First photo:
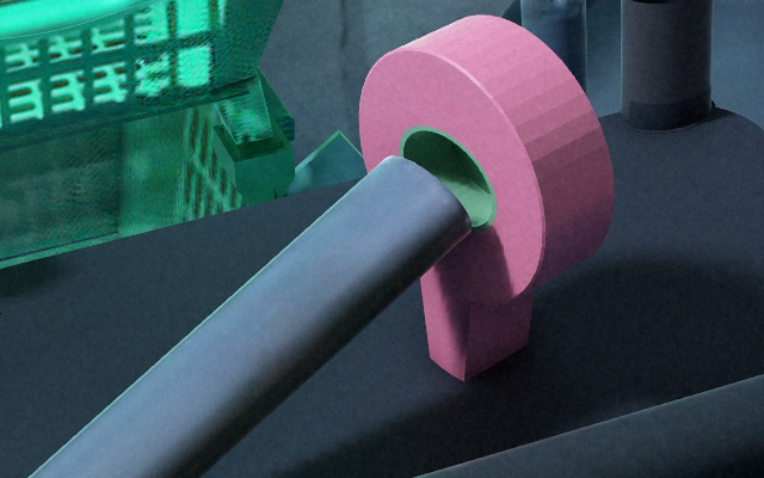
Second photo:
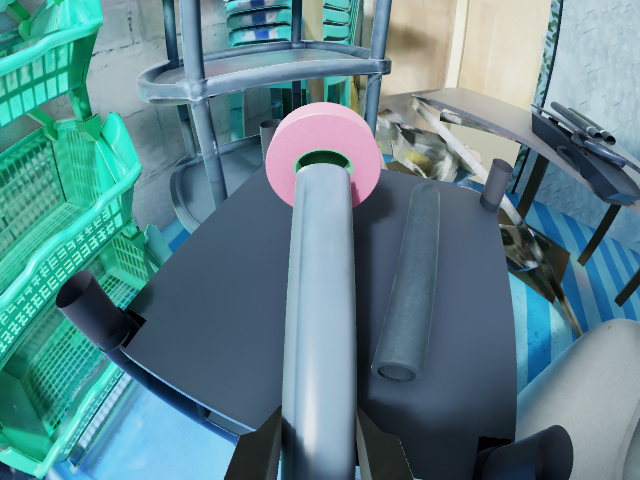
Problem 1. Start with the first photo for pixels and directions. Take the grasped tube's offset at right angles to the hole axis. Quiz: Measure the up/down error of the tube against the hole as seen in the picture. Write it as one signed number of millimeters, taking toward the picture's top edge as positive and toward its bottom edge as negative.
-1 mm
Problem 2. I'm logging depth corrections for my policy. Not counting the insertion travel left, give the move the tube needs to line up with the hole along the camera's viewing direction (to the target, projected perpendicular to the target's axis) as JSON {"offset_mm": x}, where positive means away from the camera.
{"offset_mm": -1}
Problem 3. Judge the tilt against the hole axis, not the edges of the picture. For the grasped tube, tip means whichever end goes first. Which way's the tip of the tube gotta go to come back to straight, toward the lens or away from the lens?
Away
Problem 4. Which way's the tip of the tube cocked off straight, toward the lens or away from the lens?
Toward
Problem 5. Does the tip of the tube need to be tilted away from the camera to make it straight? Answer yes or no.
yes
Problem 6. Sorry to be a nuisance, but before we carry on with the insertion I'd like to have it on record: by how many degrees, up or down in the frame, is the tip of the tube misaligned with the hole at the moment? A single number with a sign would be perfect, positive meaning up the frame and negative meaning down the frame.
+14°
